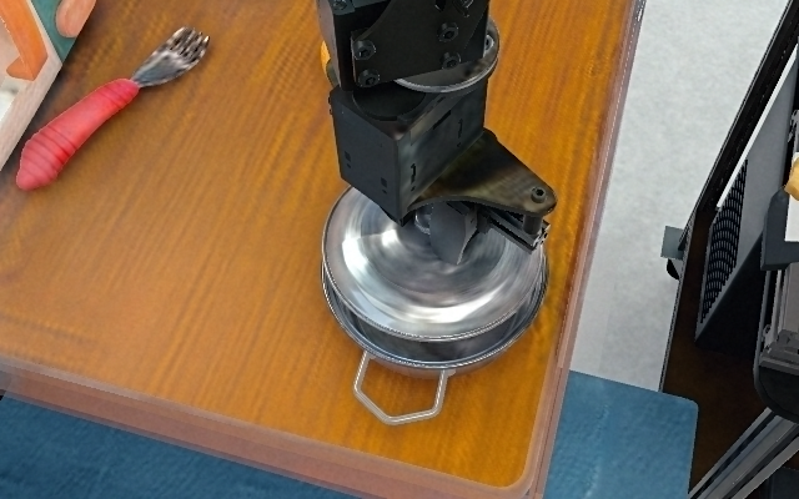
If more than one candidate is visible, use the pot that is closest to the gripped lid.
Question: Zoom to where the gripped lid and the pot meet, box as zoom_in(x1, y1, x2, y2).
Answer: zoom_in(270, 69, 700, 499)
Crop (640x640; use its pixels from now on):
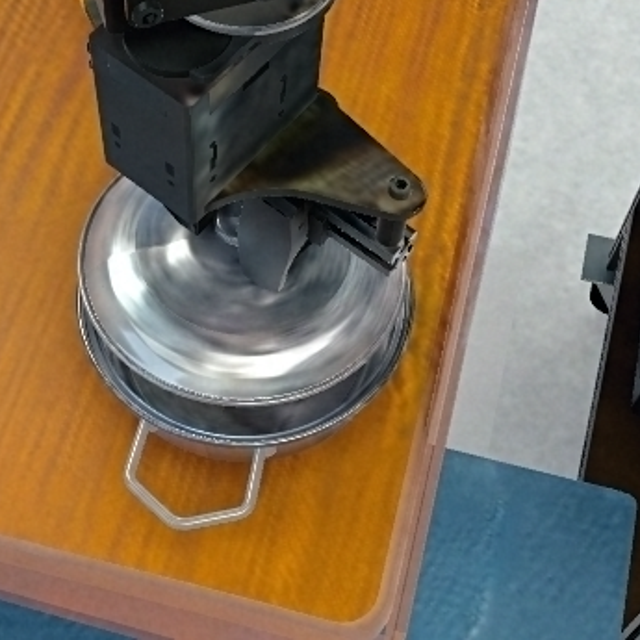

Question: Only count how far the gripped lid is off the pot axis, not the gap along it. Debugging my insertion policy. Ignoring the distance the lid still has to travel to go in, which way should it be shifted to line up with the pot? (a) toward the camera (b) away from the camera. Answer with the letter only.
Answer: a

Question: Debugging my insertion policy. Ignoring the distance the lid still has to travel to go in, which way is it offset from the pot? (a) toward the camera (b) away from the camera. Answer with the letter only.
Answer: b

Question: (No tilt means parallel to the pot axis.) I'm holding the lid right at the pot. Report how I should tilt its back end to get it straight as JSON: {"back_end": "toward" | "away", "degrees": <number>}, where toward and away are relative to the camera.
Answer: {"back_end": "toward", "degrees": 2}

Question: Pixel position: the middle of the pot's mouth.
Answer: [244, 290]

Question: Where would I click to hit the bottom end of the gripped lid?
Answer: [244, 263]

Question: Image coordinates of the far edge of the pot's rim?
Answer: [243, 156]

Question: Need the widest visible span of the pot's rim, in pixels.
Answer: 325 px

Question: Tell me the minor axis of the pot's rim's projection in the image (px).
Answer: 283 px

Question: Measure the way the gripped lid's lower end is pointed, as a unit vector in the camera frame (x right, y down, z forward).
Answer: [0.01, 0.54, 0.84]

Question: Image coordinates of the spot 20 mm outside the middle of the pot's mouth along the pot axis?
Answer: [244, 255]

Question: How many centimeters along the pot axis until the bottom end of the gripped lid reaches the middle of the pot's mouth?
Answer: 0.9 cm

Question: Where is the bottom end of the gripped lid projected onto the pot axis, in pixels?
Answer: [244, 275]

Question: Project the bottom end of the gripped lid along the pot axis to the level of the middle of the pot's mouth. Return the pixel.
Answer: [244, 278]
